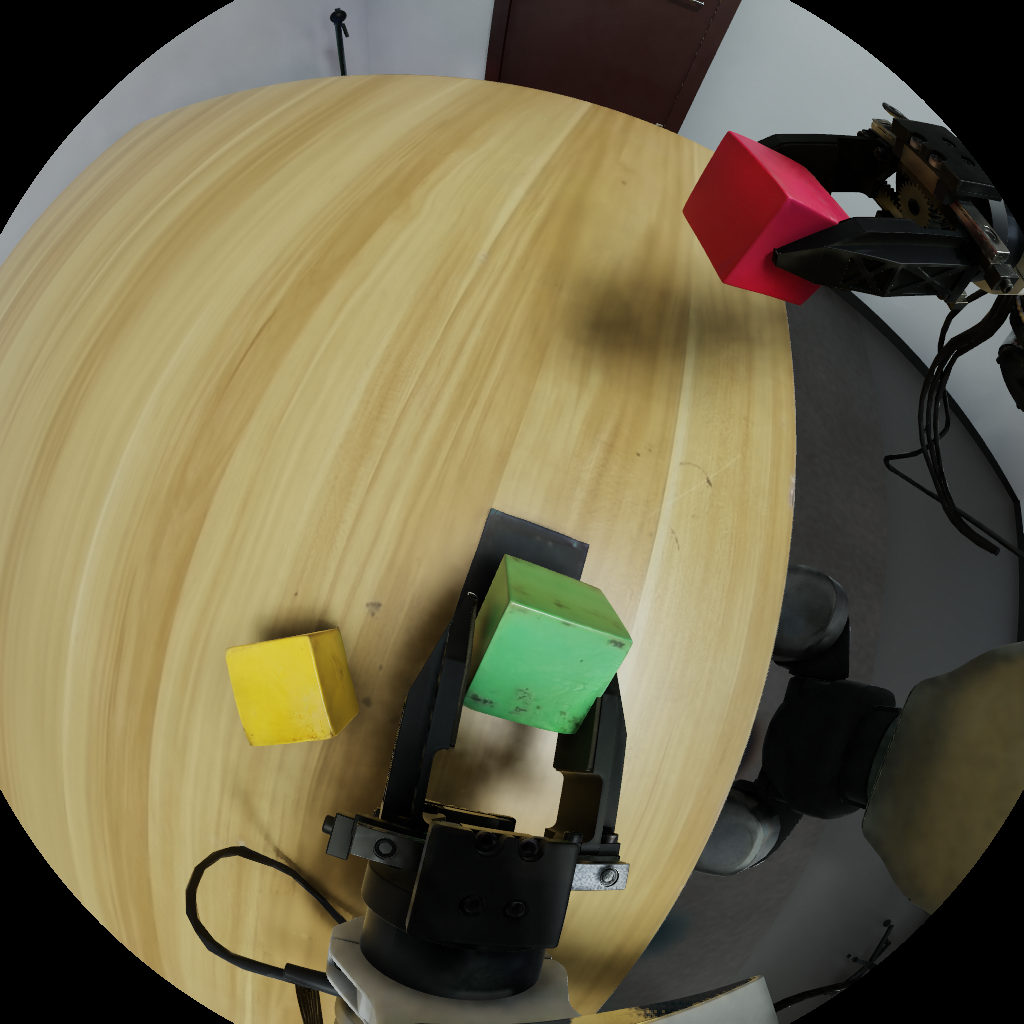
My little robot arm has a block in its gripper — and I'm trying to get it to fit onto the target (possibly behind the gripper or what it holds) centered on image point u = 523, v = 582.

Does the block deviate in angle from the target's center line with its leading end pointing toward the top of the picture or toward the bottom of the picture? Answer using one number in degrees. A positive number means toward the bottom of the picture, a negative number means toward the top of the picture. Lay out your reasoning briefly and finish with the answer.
Leading end at [532, 616]
30 mm back along its center line: [542, 660]
If it were straight, that would be at [550, 619]
The difference has a component of 41.3 px toward the bottom of the picture
At about 3.2 px/mm, that's 41.3 / 3.2 = 12.9 mm
Its rear end leans asin(12.9 / 30) = 25° that way, so its leading end points toward the top of the picture
Final answer: -25
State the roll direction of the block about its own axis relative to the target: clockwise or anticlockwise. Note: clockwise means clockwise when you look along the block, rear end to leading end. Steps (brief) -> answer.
Across its leading end, its midline runs from [484, 599] to [578, 631]
Matched to the target, that would run from [483, 601] to [579, 629]
So it's rolled about 3° clockwise
Final answer: clockwise
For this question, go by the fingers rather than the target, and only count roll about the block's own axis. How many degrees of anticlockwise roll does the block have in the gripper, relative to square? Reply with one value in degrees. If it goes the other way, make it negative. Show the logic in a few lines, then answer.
Across its leading end, its midline runs from [484, 599] to [578, 631]
Square in the fingers, that would run from [483, 601] to [579, 630]
So it's rolled about 3° clockwise
Final answer: -3
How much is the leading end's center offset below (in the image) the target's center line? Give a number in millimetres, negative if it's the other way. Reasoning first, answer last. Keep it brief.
Leading end at [532, 616], target at [523, 582]
Gap along the axis ≈ 25.5 mm
Pushed straight on, it lands at [522, 614]
Its miss has a component of 32.7 px toward the bottom of the picture
Scale that way ≈ 2.26 px/mm
Offset = 32.7 / 2.26 = 14.5 mm
Final answer: 14.5
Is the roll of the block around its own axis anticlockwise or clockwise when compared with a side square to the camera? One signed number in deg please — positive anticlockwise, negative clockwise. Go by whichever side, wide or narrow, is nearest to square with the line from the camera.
-35
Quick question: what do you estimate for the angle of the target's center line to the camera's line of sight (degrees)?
9°
